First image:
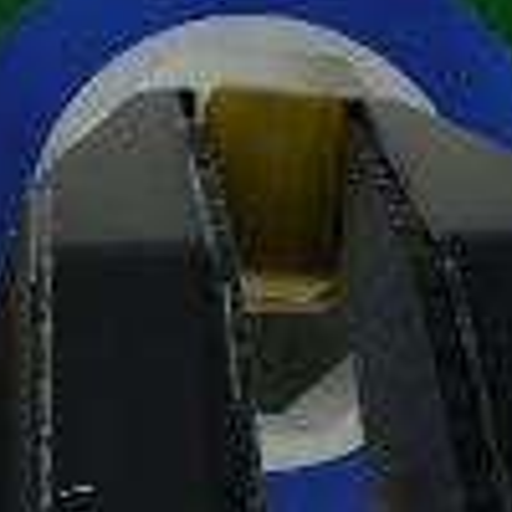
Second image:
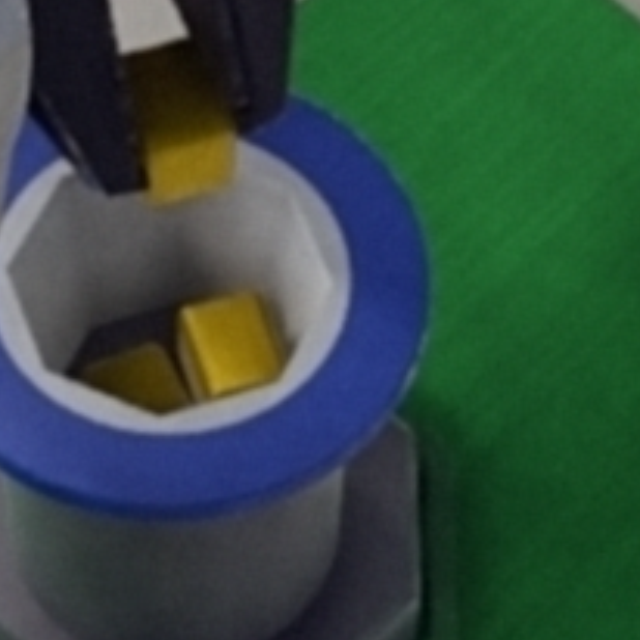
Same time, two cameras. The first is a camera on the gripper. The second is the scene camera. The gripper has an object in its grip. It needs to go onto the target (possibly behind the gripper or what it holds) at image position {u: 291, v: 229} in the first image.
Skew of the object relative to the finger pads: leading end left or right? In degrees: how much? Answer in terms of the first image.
Left, 0.2°
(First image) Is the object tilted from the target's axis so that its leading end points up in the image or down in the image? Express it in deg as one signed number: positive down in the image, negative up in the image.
+0.5
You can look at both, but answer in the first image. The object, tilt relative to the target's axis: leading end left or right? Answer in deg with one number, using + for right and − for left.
+0.1
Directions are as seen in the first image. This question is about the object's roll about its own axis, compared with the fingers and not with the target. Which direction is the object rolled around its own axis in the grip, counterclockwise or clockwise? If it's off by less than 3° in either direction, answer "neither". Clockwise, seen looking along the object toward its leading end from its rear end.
Clockwise
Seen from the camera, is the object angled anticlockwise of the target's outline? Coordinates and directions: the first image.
No
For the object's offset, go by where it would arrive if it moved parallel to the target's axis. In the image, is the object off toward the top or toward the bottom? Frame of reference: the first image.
Bottom
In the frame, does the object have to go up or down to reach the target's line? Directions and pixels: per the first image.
It has to go up in the frame.
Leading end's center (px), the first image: [262, 204]
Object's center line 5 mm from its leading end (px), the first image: [269, 189]
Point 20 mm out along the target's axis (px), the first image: [319, 184]
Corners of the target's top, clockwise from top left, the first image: [236, 156], [342, 156], [347, 303], [239, 303]
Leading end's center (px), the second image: [171, 148]
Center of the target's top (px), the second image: [141, 398]
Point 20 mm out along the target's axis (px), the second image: [137, 276]
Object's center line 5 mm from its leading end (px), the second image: [170, 113]
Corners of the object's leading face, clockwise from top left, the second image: [103, 108], [196, 83], [239, 189], [145, 214]
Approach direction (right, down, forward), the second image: [-0.05, 0.51, 0.86]
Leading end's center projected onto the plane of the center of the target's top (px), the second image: [174, 351]
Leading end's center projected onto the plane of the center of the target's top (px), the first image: [230, 271]
